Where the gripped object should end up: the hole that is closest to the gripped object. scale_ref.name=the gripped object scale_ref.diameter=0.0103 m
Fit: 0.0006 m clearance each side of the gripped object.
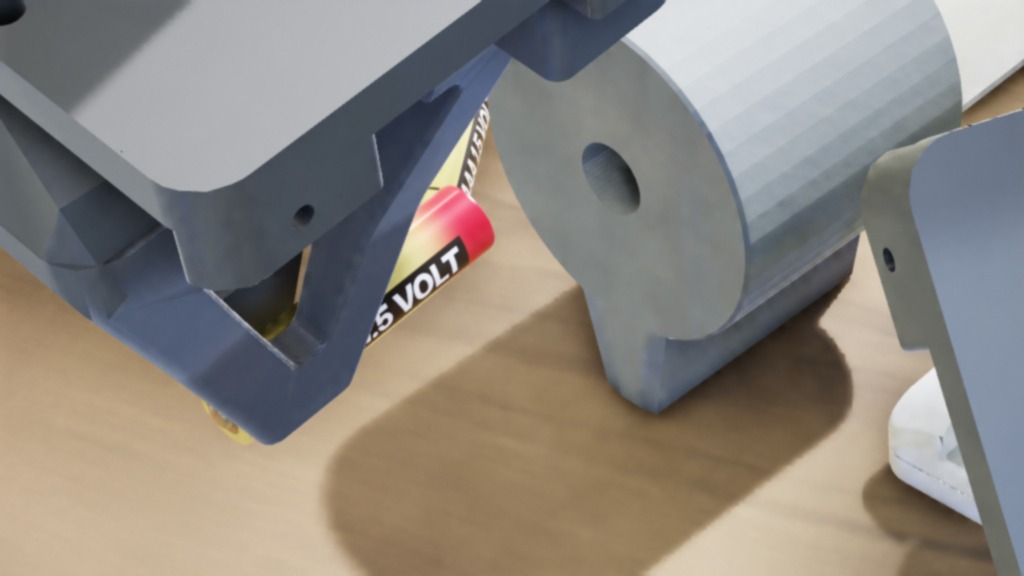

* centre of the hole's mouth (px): (610,179)
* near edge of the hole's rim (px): (629,167)
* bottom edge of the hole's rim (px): (633,214)
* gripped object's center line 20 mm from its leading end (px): (358,304)
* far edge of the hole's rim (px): (592,190)
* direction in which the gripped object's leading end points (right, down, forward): [0.71, -0.59, 0.39]
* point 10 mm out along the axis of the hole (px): (558,213)
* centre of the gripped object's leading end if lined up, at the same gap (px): (478,264)
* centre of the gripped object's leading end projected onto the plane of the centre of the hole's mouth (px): (604,130)

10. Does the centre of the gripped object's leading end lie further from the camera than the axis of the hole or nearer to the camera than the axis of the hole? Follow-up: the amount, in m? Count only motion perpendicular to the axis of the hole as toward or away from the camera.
nearer, 0.0053 m

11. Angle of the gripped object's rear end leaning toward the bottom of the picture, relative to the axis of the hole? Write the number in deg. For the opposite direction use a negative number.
6

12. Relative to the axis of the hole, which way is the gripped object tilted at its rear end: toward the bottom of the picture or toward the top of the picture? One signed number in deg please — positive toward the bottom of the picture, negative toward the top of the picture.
6

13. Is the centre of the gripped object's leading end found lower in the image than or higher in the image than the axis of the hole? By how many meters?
higher, 0.0062 m
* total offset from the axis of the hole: 0.0082 m
